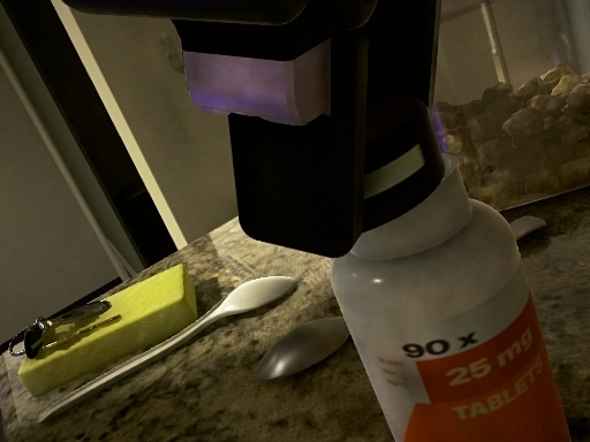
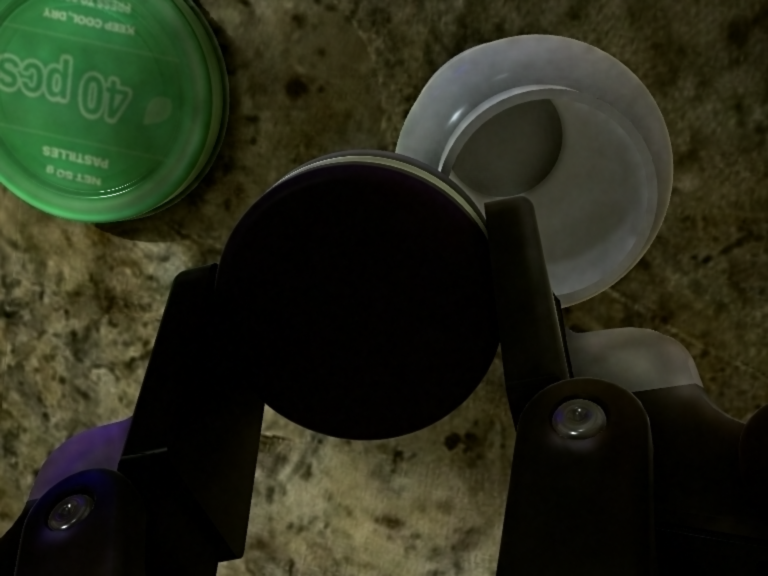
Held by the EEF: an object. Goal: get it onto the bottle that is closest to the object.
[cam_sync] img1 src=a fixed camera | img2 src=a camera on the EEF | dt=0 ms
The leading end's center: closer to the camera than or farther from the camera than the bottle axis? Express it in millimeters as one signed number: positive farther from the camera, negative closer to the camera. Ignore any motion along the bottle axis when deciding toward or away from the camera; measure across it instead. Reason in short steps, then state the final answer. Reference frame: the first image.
Leading end at (351, 195), bottle at (391, 180)
Gap along the axis ≈ 9.1 mm
Pushed straight on, it lands at (365, 232)
Its miss has a component of 39.4 px closer to the camera
Scale that way ≈ 1.44 px/mm
Offset = 39.4 / 1.44 = 27.4 mm
So: -27.4
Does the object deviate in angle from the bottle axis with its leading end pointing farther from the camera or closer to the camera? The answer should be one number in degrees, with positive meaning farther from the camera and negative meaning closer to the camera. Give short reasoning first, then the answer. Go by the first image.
If it were straight, the object would be seen about 72° from end-on
It's seen about 68° from end-on
Its rear end leans 72 - 68 = 4° closer to the camera, so its leading end points farther from the camera
So: 4
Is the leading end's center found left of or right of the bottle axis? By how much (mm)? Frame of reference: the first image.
left, 10.0 mm
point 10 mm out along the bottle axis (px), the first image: (379, 145)
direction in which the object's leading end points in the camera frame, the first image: [0.36, 0.86, 0.37]
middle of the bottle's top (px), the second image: (545, 200)
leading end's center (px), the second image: (368, 281)
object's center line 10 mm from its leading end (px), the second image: (359, 303)
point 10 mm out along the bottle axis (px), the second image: (553, 212)
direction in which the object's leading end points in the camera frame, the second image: [0.10, -0.31, 0.94]
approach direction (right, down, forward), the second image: [0.07, -0.27, 0.96]
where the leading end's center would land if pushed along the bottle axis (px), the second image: (373, 266)
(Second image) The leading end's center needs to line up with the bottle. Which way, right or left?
right
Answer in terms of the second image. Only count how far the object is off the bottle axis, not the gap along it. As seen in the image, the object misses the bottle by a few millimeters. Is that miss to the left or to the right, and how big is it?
To the left, 27.0 mm
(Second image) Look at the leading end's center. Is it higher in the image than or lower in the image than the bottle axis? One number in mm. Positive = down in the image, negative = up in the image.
11.1
